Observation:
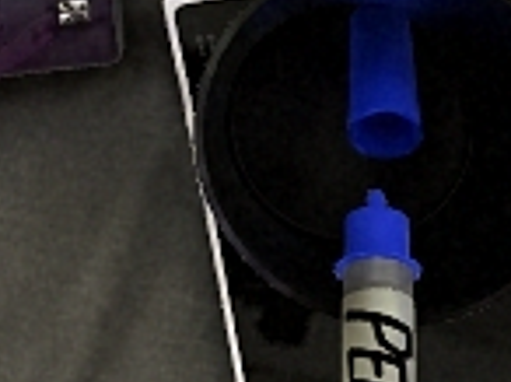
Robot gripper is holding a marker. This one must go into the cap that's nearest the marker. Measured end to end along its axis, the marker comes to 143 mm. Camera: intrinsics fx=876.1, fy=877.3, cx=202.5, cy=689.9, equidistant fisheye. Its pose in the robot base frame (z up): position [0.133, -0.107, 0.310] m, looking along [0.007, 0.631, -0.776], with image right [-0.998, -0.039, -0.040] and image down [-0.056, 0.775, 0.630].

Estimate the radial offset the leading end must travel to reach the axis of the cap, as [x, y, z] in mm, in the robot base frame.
[-4.3, 7.1, -6.3]
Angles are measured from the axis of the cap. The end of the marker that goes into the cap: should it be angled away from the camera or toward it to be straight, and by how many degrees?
Away from the camera, 11°
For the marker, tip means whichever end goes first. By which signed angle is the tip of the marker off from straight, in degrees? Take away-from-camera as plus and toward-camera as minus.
-11°
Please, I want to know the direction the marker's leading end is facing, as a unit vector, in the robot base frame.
[0.01, -0.80, -0.60]
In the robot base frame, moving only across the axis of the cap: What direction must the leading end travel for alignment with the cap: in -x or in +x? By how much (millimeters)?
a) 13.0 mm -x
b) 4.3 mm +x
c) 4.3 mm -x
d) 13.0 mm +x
c
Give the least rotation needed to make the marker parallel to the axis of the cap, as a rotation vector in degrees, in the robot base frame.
[11, 1, -2]
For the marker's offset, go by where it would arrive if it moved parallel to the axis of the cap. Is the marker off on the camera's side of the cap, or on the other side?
the camera's side
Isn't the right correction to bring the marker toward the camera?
No
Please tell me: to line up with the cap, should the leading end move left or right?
right
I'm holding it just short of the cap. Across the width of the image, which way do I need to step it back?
To the right.
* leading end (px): (375, 190)
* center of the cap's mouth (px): (384, 134)
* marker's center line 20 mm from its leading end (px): (377, 272)
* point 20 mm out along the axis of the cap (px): (387, 193)
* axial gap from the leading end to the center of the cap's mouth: 28.2 mm
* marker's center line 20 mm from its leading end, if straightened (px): (377, 262)
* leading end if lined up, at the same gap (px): (387, 220)
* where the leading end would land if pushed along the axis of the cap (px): (373, 104)
